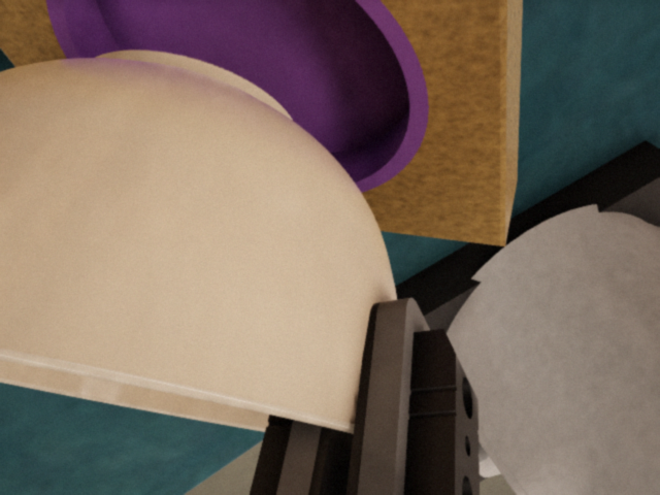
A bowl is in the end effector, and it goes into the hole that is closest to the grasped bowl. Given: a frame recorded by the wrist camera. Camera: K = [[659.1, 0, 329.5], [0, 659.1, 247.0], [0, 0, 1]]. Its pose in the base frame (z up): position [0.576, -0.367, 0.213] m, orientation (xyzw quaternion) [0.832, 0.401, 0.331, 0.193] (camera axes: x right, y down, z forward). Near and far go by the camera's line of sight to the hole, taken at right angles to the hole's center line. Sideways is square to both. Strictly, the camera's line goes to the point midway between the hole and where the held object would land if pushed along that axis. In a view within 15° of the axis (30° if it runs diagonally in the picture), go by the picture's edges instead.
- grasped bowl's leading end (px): (190, 115)
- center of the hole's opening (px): (235, 83)
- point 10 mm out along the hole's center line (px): (220, 116)
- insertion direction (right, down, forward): [0.28, -0.84, 0.46]
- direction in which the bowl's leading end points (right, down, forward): [0.17, -0.94, 0.30]
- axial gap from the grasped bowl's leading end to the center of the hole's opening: 8.6 mm
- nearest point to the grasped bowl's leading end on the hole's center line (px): (222, 111)
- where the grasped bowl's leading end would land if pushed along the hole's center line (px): (204, 87)
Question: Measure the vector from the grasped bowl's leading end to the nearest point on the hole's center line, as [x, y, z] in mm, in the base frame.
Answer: [0.7, 6.5, 6.4]
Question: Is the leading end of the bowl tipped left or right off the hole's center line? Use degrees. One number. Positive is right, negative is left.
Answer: -9.8
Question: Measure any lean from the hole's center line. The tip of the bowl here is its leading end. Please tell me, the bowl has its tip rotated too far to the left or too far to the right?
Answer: Too far to the left.
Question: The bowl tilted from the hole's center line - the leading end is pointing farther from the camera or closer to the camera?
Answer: closer
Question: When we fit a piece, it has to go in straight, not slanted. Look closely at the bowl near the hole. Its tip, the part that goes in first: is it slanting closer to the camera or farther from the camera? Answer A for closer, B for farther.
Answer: A
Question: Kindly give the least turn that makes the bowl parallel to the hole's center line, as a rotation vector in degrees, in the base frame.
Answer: [0, -9, -9]
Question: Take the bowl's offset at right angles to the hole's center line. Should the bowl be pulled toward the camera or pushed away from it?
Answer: pulled
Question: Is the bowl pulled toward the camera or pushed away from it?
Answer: pushed
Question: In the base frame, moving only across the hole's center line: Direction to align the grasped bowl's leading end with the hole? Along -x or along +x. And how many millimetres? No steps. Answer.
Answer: 0.7 mm +x
